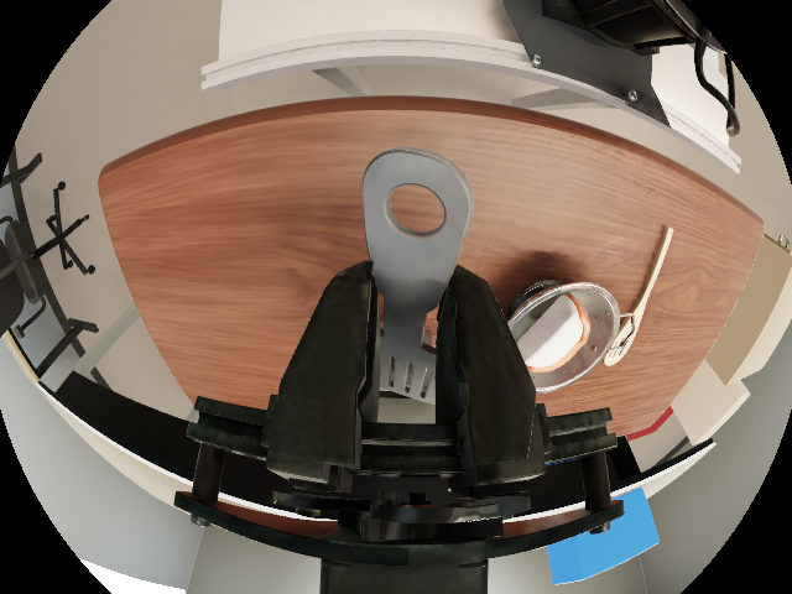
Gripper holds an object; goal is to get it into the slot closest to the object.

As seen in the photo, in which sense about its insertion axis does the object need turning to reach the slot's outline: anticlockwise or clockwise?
anticlockwise

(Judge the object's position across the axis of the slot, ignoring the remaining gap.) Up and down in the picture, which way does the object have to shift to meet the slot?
Up

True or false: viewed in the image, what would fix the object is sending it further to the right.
False

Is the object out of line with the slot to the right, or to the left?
right

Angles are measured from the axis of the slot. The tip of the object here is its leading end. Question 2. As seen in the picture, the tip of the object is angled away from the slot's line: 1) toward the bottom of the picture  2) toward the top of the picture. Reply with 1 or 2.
1

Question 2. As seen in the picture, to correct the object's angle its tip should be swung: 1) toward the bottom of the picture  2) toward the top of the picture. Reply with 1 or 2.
2

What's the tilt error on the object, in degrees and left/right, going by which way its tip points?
2.4° left

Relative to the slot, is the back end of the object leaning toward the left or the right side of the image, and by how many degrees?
Toward the right side, 2.4 degrees

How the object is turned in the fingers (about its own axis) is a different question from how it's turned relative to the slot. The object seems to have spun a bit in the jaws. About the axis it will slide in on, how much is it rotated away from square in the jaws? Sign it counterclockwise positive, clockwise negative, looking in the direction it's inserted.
-19.9°

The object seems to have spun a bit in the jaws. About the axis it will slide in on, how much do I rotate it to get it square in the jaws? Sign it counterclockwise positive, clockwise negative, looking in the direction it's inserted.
19.9°

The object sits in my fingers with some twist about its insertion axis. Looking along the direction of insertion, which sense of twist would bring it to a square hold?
Counterclockwise
